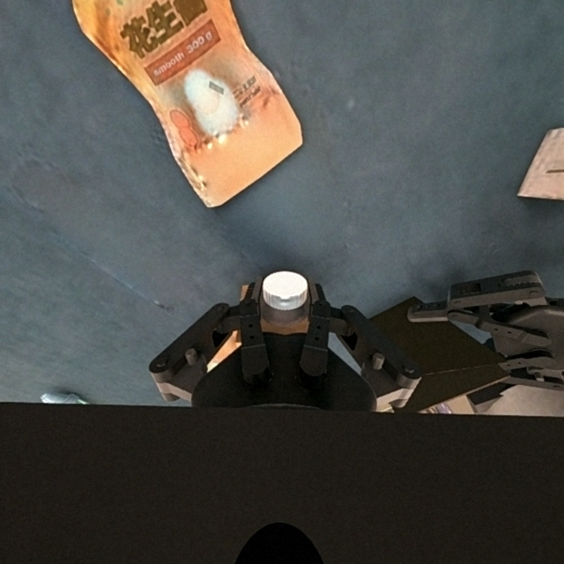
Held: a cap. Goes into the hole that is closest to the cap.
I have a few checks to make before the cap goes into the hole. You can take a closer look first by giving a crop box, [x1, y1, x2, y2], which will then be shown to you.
[220, 250, 320, 350]
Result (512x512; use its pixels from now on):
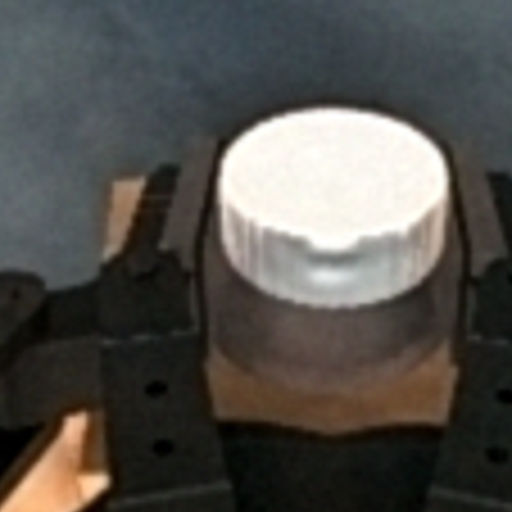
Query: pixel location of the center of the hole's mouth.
(327, 281)
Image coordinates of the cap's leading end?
(333, 232)
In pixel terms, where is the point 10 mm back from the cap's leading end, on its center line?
(333, 186)
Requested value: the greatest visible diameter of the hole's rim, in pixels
223 px
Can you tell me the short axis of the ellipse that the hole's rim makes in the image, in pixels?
171 px
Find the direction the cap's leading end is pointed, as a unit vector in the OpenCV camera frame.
[0.00, 0.82, 0.57]
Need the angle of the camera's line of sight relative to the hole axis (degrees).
40 deg
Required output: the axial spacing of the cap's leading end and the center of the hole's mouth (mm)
17.0 mm
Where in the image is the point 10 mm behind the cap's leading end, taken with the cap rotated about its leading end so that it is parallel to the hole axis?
(332, 191)
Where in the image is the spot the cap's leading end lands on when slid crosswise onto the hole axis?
(326, 219)
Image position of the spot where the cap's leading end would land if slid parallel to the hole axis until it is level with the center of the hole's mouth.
(333, 293)
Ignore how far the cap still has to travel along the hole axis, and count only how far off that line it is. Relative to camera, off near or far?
Near
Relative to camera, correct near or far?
Far
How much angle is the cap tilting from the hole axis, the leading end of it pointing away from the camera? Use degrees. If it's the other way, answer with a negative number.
-8
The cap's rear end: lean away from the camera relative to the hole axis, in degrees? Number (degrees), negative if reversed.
8
